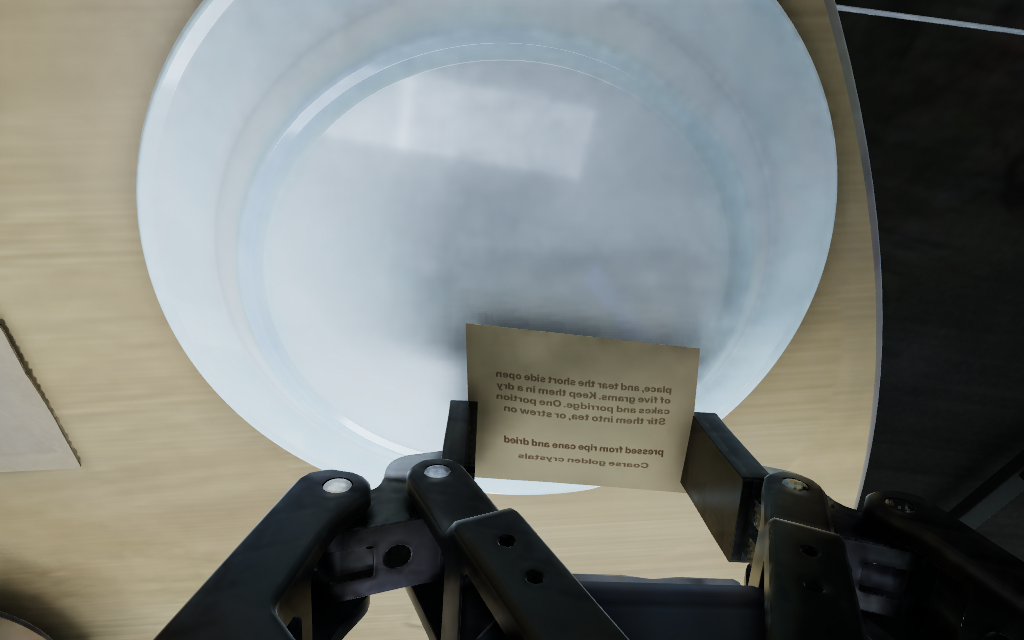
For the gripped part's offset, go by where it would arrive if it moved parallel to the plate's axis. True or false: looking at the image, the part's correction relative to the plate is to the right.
False

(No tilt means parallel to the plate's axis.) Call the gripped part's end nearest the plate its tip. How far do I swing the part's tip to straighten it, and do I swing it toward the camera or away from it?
12.6°, toward the camera

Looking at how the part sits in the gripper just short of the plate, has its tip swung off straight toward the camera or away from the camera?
Its tip has swung 12.6° away from the camera.

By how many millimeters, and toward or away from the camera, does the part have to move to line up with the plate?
28.2 mm toward the camera.

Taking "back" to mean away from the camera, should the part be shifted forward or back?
forward

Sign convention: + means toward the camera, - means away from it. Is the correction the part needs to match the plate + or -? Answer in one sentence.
The correction is +.
